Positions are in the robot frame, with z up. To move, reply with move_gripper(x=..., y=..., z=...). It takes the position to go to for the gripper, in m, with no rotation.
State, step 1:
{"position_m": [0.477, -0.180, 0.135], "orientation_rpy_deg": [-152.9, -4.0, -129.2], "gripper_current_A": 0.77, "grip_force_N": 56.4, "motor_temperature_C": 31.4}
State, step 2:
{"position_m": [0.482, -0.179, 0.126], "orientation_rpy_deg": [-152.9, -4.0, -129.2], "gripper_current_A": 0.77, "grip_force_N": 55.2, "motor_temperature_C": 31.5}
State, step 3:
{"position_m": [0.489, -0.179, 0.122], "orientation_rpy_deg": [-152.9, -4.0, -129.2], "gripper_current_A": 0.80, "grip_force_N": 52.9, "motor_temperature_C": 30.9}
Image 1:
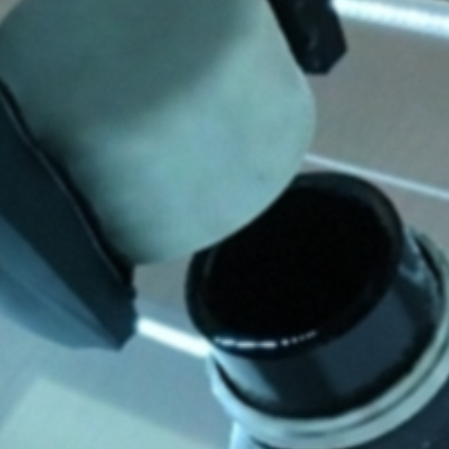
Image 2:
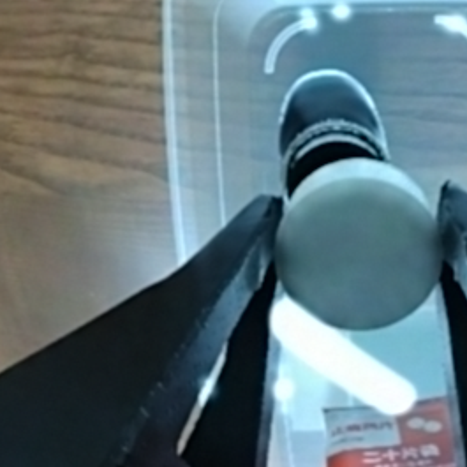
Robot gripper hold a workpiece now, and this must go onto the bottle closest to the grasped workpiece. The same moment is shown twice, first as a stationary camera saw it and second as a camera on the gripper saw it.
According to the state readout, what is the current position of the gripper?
[0.489, -0.179, 0.122]
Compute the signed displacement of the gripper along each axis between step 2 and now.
[0.007, 0.000, -0.004]
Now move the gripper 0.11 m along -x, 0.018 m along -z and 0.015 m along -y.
move_gripper(x=0.379, y=-0.194, z=0.104)
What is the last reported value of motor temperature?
30.9 C
